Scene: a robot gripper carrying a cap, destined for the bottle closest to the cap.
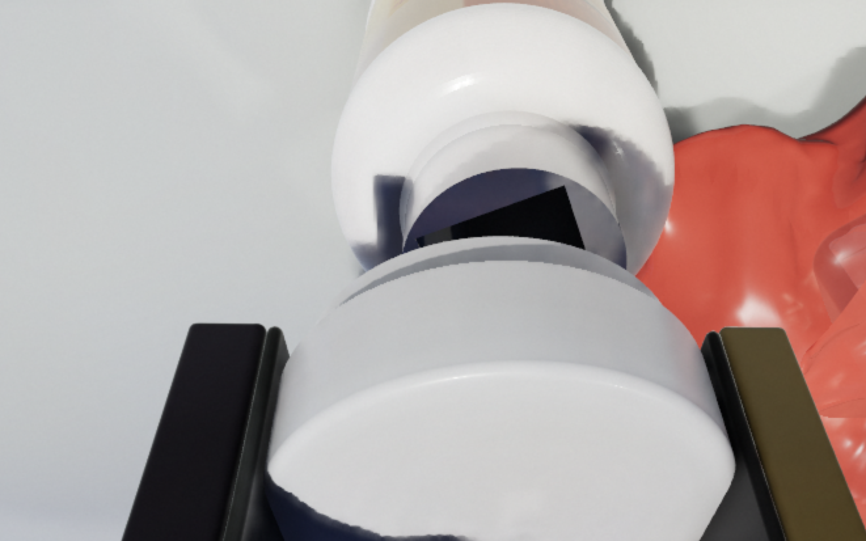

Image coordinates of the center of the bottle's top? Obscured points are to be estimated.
(515, 275)
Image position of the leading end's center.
(495, 385)
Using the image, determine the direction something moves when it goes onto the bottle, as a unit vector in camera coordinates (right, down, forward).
[-0.08, -0.71, 0.70]
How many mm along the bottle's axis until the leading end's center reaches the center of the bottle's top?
33 mm
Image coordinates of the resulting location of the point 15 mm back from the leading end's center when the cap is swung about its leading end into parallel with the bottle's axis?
(503, 505)
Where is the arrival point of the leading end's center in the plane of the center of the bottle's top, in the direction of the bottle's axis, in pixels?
(483, 218)
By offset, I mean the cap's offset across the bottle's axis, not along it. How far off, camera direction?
9 mm too close to the camera.
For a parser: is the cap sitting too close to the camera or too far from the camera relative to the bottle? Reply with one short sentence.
It is too close to the camera.
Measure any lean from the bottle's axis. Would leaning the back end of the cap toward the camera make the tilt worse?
No
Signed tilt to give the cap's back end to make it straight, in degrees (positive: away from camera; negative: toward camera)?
-7°
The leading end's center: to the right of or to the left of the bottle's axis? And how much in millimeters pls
left, 4 mm
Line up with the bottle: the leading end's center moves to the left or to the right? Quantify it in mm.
right, 4 mm
